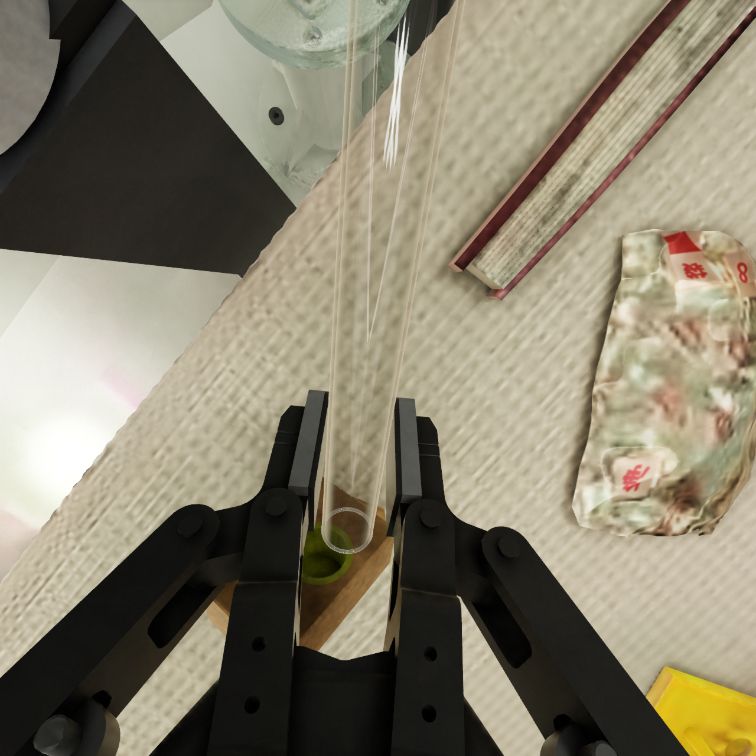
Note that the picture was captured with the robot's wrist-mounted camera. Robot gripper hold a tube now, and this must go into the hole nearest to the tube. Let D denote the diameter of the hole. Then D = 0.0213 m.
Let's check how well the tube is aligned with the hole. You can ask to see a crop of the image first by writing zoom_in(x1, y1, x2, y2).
zoom_in(200, 410, 430, 640)
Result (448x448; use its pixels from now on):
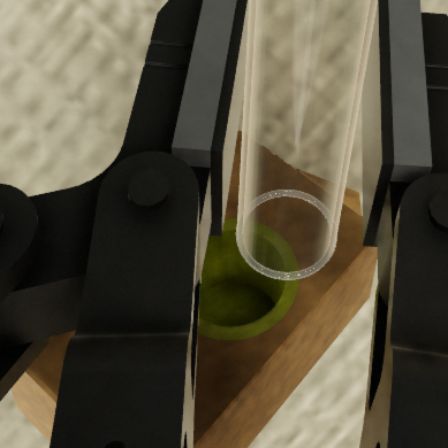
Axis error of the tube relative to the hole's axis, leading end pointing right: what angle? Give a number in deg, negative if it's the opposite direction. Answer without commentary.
-1
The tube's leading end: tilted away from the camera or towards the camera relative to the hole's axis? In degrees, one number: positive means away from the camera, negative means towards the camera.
0
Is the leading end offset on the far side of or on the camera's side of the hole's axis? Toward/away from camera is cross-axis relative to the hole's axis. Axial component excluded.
Far side
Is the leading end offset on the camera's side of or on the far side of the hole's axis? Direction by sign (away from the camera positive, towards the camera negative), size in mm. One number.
4
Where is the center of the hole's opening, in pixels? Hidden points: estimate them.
[233, 276]
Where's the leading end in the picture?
[286, 234]
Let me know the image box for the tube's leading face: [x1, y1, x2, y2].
[235, 192, 336, 281]
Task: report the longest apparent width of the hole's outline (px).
107
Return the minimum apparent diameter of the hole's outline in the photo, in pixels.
96
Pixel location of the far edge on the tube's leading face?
[287, 192]
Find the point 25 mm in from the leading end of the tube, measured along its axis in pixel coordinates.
[295, 156]
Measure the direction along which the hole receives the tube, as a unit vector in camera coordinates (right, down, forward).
[-0.09, 0.78, 0.62]
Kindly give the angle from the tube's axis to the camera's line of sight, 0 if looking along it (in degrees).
33
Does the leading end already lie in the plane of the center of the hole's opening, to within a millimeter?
No
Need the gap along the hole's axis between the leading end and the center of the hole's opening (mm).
8
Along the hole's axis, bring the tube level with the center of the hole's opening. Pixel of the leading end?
[284, 257]
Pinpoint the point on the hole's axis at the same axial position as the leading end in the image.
[233, 253]
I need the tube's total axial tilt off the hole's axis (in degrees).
1
